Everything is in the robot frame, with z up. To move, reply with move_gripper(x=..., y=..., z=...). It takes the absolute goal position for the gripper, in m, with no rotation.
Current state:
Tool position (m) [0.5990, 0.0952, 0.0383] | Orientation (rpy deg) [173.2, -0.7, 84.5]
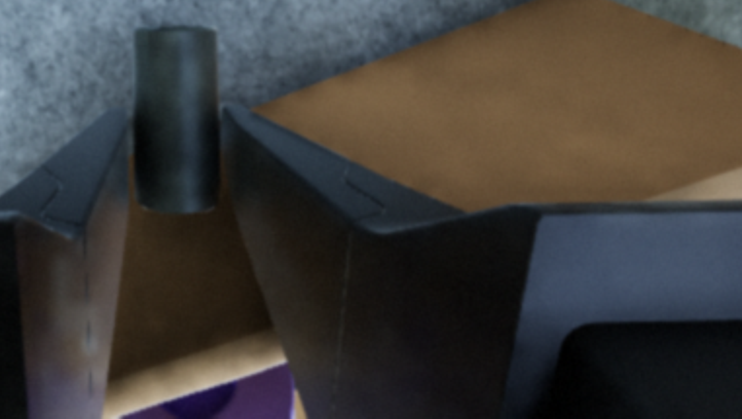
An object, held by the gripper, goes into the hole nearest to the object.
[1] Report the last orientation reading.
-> [173.2, -0.7, 84.5]

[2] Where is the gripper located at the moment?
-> [0.5990, 0.0952, 0.0383]

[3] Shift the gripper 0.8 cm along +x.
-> move_gripper(x=0.6070, y=0.0952, z=0.0383)
